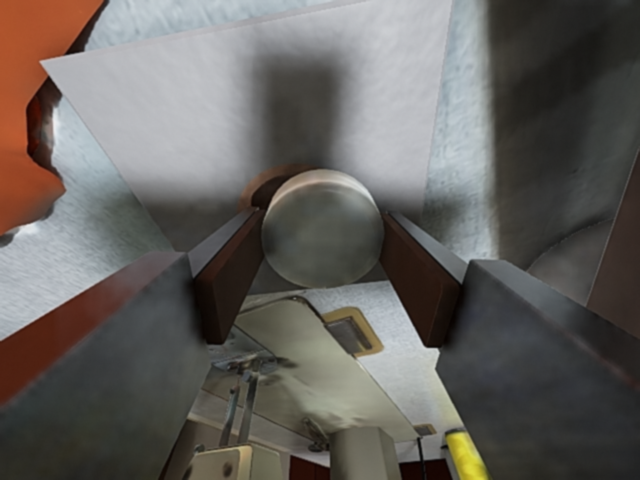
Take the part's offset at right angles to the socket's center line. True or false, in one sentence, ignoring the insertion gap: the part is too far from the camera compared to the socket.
False, it is not too far from the camera.

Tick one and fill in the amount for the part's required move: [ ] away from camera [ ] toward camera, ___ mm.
Away from camera, 3.5 mm

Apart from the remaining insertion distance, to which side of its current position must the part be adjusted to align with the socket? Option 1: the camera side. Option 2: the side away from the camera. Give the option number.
2

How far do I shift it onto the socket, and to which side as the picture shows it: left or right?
8.9 mm to the left

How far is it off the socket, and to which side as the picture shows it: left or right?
8.9 mm to the right

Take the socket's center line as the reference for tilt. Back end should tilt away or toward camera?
away

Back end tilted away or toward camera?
toward

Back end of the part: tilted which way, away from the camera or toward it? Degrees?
Toward the camera, 5°
